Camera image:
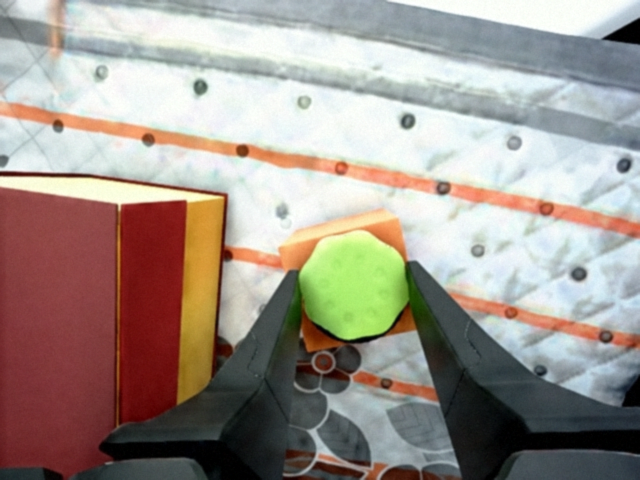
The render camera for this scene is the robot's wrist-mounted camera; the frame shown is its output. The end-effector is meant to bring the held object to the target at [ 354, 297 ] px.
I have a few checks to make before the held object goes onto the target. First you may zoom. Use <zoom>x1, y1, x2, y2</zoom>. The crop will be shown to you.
<zoom>250, 150, 510, 410</zoom>
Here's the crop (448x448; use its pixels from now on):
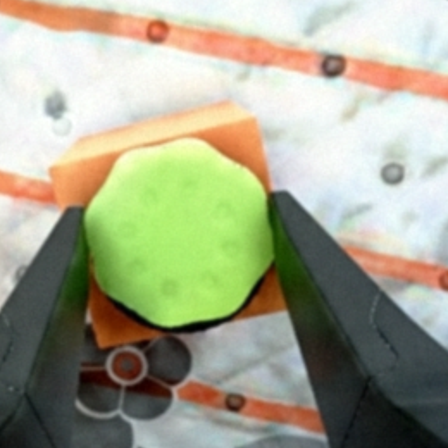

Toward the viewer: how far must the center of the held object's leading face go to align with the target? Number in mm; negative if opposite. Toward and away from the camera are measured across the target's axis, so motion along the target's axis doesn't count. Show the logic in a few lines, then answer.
Leading end at (177, 227), target at (179, 254)
Gap along the axis ≈ 2.3 mm
Pushed straight on, it lands at (177, 225)
Its miss has a component of 29.7 px toward the viewer
Scale that way ≈ 3.66 px/mm
Offset = 29.7 / 3.66 = 8.1 mm
Answer: -8.1

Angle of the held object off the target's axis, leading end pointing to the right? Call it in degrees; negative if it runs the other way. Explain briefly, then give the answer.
Leading end at (177, 227)
10 mm back along its center line: (178, 240)
If it were straight, that would be at (178, 241)
The difference has a component of 0.0 px to the left
At about 4.23 px/mm, that's 0.0 / 4.23 = 0.0 mm
Its back end leans asin(0.0 / 10) = 0° that way
Answer: 0

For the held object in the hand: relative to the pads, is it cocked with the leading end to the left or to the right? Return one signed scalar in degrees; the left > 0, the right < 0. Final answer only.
0

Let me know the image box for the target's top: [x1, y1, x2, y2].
[92, 167, 269, 335]

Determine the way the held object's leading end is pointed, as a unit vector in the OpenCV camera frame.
[0.08, -0.16, 0.98]
